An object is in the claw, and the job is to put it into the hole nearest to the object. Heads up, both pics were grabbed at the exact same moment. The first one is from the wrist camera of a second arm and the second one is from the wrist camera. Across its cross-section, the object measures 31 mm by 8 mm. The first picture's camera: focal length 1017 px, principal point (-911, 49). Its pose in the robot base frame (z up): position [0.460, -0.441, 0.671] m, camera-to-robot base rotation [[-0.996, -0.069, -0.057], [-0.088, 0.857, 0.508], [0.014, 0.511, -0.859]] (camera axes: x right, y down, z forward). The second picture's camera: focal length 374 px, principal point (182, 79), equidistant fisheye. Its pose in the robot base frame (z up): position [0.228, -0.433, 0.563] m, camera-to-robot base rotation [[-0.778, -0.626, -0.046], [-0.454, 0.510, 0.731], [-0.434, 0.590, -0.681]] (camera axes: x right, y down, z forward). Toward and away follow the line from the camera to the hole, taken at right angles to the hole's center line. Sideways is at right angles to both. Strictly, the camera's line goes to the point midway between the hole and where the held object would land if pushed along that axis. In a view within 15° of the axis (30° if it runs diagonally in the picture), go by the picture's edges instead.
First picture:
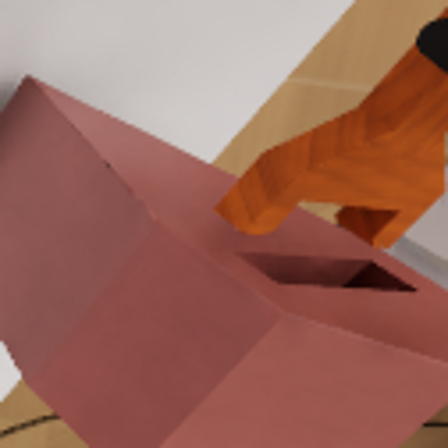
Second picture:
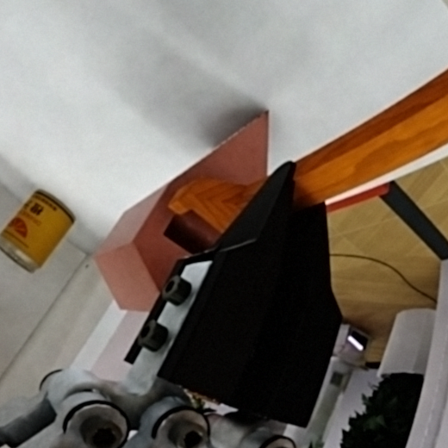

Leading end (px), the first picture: (298, 229)
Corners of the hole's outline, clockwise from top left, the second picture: (175, 212), (242, 258), (232, 280), (162, 234)
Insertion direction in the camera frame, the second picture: [-0.45, 0.51, 0.73]
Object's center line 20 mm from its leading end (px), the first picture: (366, 156)
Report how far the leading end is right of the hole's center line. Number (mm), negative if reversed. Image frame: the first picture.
-7.3
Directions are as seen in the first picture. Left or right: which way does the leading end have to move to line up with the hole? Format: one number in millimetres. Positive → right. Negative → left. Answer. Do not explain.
+7.3
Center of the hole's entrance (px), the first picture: (325, 271)
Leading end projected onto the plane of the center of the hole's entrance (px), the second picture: (195, 228)
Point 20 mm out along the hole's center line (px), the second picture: (235, 238)
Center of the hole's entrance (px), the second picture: (204, 247)
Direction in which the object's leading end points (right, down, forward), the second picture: [-0.45, 0.50, 0.74]
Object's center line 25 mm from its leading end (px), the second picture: (246, 208)
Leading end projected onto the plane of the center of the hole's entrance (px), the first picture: (275, 255)
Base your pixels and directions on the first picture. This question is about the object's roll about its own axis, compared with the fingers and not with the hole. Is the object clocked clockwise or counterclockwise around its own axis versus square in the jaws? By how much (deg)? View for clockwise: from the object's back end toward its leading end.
5° clockwise
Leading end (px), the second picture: (205, 224)
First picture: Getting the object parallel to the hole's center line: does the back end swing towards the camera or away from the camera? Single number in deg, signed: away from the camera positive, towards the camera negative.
+1
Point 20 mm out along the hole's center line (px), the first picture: (393, 199)
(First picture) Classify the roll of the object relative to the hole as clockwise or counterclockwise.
Clockwise
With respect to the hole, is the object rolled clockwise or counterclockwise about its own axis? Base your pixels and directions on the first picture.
Clockwise
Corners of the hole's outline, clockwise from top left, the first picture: (231, 251), (370, 260), (421, 292), (277, 283)
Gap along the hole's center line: 7.5 mm
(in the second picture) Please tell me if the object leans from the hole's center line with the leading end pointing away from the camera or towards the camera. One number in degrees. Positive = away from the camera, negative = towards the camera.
+1
